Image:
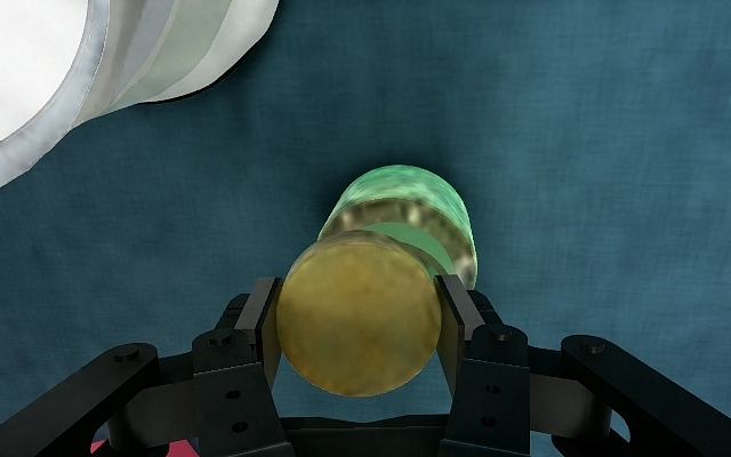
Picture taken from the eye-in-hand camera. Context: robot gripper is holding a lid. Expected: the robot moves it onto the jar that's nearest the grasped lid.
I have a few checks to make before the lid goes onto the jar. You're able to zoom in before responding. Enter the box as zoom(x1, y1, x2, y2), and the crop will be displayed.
zoom(150, 97, 510, 457)
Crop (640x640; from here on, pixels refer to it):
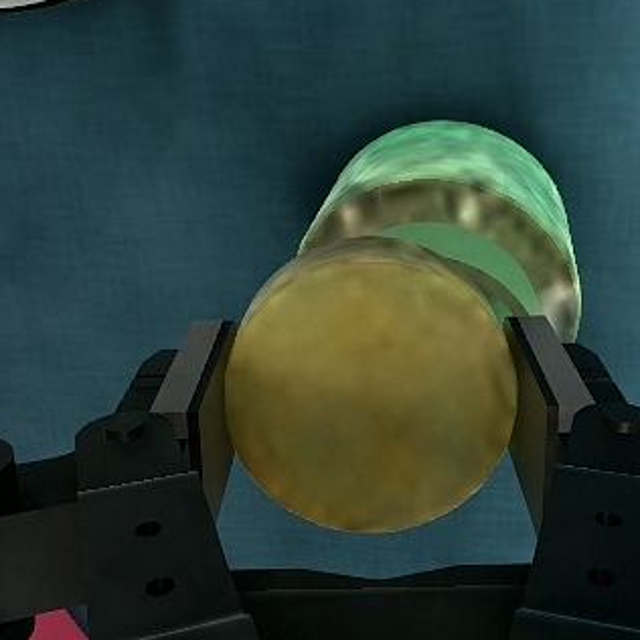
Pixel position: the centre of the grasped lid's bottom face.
(370, 367)
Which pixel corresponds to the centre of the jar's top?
(424, 357)
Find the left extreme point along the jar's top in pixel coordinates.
(311, 332)
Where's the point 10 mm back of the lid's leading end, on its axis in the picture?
(370, 390)
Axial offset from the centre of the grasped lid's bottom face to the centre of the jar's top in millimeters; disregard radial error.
9 mm
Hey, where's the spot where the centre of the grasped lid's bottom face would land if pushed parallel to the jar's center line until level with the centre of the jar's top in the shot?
(377, 339)
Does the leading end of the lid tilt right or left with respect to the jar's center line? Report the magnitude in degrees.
7° left
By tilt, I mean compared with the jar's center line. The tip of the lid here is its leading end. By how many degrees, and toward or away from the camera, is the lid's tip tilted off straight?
14 degrees, away from the camera.
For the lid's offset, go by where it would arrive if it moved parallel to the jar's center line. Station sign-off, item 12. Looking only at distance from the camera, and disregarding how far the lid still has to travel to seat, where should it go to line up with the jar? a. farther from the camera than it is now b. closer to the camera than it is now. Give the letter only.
a
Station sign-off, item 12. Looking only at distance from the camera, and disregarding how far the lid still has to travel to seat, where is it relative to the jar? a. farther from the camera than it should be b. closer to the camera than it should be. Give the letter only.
b
